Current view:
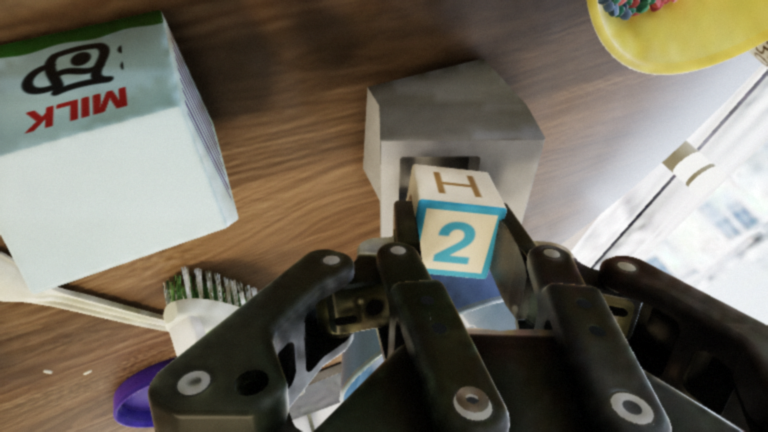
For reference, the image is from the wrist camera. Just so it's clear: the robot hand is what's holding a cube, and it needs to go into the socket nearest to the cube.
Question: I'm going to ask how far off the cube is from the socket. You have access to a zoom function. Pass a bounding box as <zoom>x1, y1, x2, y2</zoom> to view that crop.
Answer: <zoom>350, 110, 530, 290</zoom>
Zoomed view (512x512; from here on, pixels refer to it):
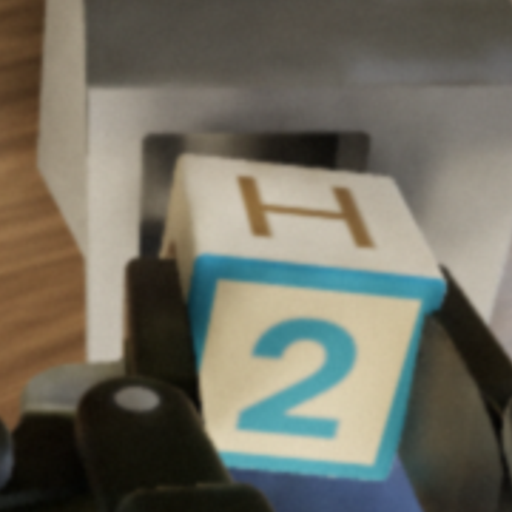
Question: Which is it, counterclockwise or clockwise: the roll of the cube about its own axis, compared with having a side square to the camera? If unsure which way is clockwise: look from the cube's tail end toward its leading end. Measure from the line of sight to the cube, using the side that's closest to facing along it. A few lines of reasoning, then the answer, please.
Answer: Across its leading end, its midline runs from (160,248) to (369,270)
Square to the camera, that would run from (163,287) to (370,230)
So it's rolled about 25° clockwise
Answer: Clockwise
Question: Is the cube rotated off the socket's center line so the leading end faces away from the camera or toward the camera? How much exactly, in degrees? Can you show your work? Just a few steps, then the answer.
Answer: Leading end at (265,259)
30 mm back along its center line: (297,374)
If it were straight, that would be at (293,410)
The difference has a component of 31.0 px toward the camera
At about 5.61 px/mm, that's 31.0 / 5.61 = 5.5 mm
Its tail end leans asin(5.5 / 30) = 11° that way, so its leading end points away from the camera
Answer: Away, 11°
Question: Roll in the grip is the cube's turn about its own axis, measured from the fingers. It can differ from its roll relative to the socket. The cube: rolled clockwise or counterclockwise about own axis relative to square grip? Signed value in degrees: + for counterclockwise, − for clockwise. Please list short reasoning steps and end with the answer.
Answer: Across its leading end, its midline runs from (160,248) to (369,270)
Square in the fingers, that would run from (159,256) to (370,262)
So it's rolled about 5° clockwise
Answer: -5
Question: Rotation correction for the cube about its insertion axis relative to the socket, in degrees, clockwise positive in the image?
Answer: -7
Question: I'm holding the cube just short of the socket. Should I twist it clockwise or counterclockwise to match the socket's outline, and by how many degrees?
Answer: Counterclockwise, 7 degrees.
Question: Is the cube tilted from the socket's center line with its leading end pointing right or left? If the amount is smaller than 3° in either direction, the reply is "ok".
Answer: ok
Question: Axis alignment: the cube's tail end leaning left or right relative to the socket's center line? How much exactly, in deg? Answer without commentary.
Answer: Right, 2°
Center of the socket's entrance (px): (248,224)
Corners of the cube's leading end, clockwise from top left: (177,149), (394,174), (345,358), (144,338)
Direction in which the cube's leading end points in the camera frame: [-0.02, -0.50, 0.86]
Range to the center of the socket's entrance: 18.9 cm
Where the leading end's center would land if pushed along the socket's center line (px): (257,220)
